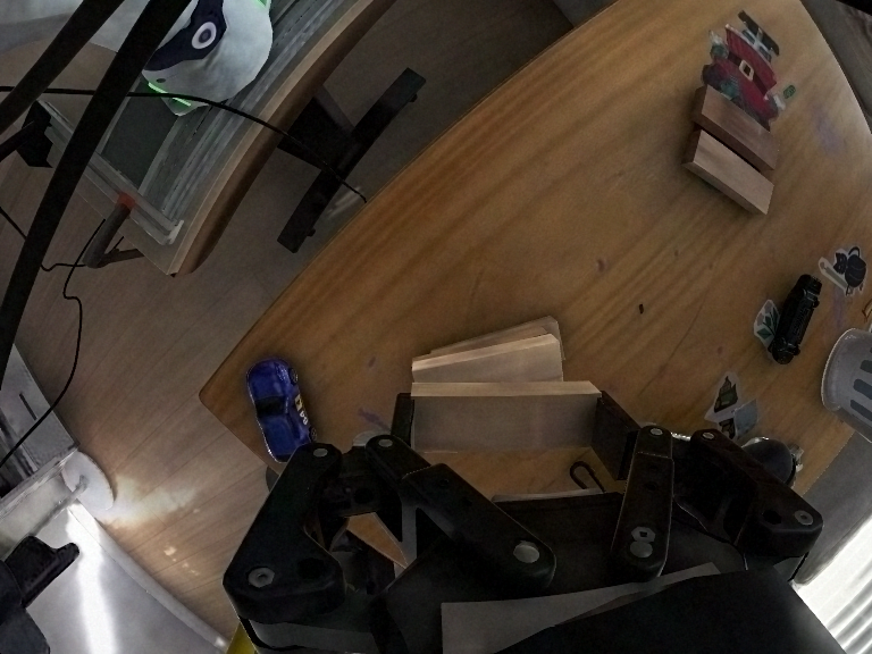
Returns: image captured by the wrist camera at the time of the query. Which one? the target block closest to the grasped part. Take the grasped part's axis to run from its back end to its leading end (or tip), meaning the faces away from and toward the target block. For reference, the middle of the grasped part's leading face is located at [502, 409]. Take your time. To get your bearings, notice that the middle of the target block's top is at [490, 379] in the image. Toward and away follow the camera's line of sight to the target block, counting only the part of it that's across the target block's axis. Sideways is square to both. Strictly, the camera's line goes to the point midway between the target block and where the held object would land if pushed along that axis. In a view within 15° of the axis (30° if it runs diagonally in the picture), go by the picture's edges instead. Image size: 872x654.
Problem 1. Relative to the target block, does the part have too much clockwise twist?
Yes.

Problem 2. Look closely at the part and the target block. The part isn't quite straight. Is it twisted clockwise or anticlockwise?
clockwise
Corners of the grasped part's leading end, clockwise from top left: [411, 382], [589, 380], [581, 431], [412, 435]
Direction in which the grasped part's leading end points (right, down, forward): [-0.01, -0.22, 0.98]
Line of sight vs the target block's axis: 23 degrees
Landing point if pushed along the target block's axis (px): [490, 378]
